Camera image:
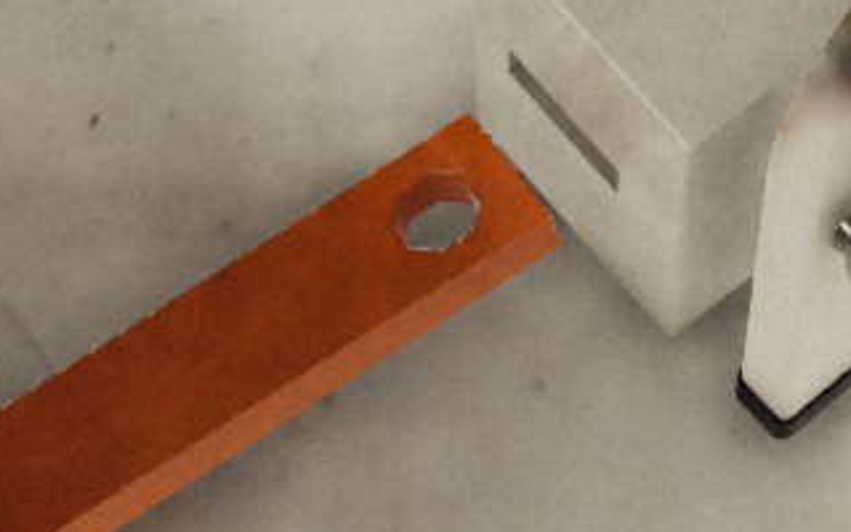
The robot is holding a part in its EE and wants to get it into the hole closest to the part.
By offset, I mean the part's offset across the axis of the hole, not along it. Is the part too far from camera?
No
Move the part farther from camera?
Yes
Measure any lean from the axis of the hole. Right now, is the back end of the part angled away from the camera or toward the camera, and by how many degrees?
Away from the camera, 5 degrees
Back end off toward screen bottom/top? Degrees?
Toward screen top, 5°
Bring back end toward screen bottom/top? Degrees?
Toward screen bottom, 5°
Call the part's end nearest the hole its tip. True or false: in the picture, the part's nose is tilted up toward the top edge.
False
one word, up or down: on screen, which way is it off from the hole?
down
